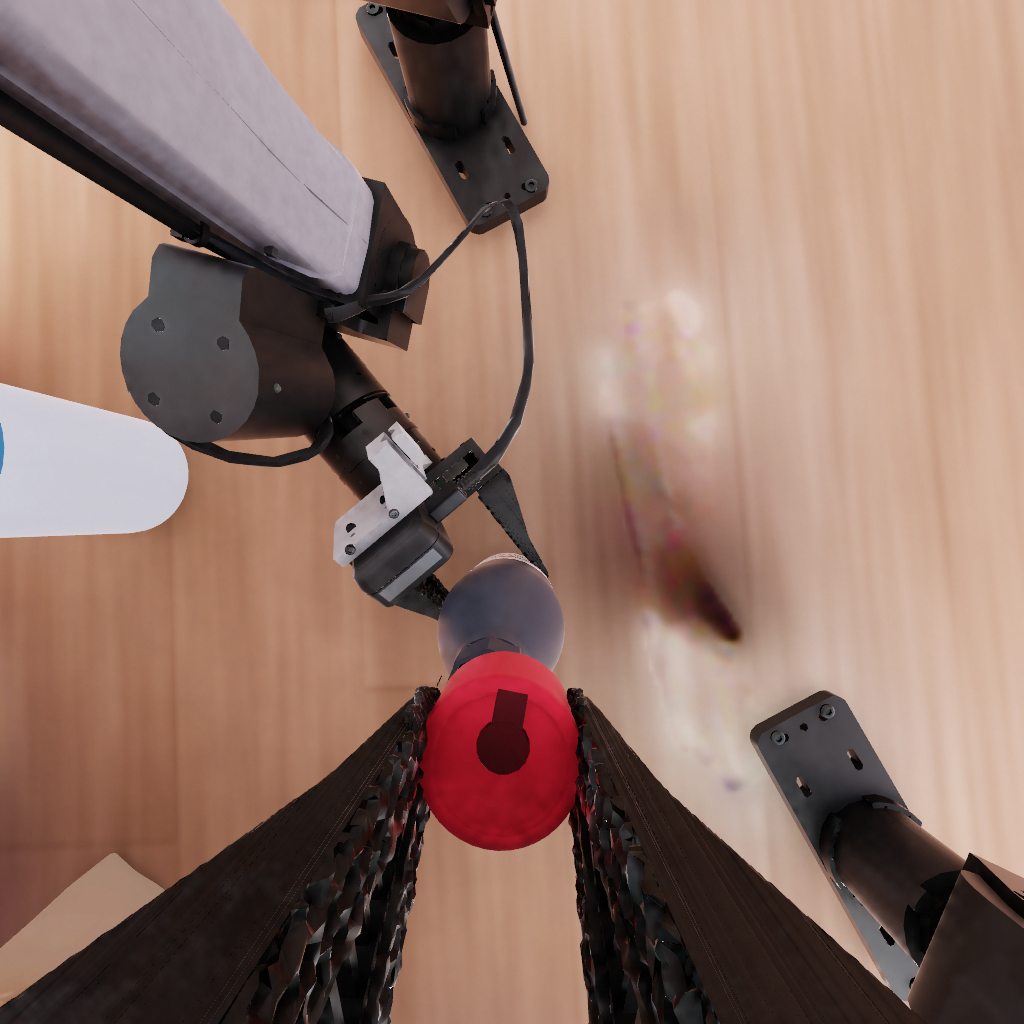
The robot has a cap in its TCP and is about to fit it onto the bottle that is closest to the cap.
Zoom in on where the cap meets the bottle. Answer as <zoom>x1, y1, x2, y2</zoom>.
<zoom>360, 560, 680, 880</zoom>
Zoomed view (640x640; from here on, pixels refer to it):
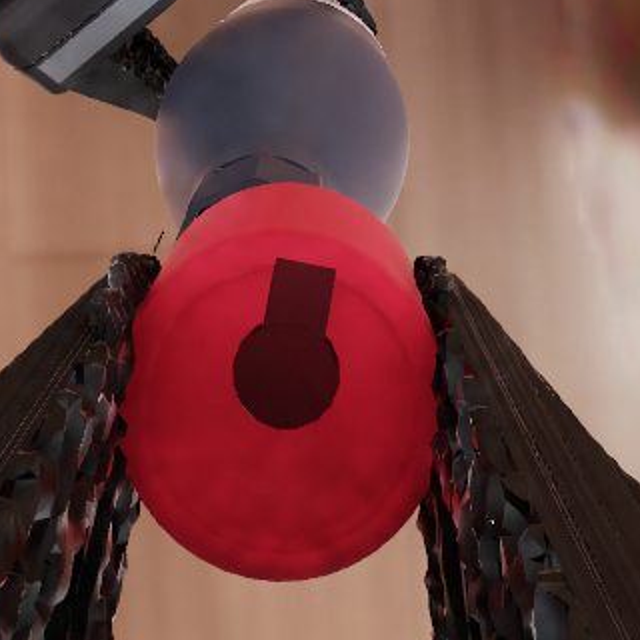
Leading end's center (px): [287, 320]
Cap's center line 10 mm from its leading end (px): [284, 362]
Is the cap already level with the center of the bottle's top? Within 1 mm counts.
No
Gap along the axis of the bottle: 24 mm
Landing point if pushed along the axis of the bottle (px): [295, 242]
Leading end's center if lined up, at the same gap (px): [236, 353]
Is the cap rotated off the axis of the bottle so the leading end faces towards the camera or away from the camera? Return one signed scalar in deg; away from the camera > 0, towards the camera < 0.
2
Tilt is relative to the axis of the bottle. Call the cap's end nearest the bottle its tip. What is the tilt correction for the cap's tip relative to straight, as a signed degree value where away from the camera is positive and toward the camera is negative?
-2°
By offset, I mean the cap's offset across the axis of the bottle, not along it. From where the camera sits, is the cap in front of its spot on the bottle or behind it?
in front
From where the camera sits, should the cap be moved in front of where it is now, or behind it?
behind
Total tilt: 2°
